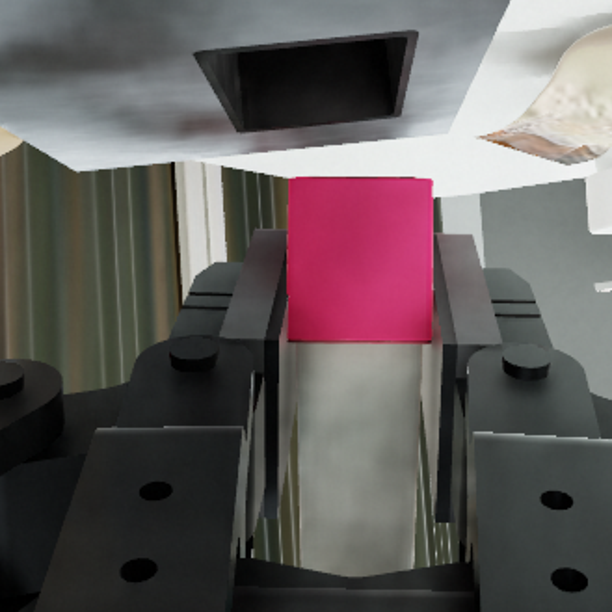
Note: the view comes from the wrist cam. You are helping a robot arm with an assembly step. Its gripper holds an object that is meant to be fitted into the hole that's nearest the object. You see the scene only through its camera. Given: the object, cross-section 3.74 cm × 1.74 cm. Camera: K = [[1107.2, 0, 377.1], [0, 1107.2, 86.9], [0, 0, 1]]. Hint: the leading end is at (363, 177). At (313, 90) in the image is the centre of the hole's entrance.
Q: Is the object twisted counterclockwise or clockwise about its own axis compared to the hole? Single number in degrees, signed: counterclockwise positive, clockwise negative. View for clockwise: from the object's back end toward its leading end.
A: 2
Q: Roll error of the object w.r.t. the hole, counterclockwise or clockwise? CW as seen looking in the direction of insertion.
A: counterclockwise
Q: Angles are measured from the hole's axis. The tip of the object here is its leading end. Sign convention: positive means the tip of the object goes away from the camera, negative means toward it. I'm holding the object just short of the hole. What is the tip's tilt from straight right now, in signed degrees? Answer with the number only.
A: -8
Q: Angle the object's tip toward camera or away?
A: away
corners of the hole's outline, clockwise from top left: (204, 55), (408, 35), (393, 115), (244, 130)
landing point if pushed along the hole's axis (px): (358, 127)
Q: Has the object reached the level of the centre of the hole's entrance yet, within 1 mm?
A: no
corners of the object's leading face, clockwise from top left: (287, 177), (308, 175), (422, 176), (433, 178)
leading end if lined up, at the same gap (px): (319, 149)
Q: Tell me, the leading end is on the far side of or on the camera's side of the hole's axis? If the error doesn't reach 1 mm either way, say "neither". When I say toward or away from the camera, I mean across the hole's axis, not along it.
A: far side
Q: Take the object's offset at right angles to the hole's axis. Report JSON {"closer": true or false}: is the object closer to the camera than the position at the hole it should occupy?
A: {"closer": false}
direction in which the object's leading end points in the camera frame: [0.01, -1.00, 0.08]
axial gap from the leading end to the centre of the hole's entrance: 0.69 cm
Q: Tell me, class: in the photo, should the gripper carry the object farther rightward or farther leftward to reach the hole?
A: It should carry it farther leftward.
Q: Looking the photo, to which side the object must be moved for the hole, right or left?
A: Left
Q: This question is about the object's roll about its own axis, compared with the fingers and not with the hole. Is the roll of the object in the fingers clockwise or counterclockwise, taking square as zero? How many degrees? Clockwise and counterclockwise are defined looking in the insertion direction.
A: 1° counterclockwise
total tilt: 11°
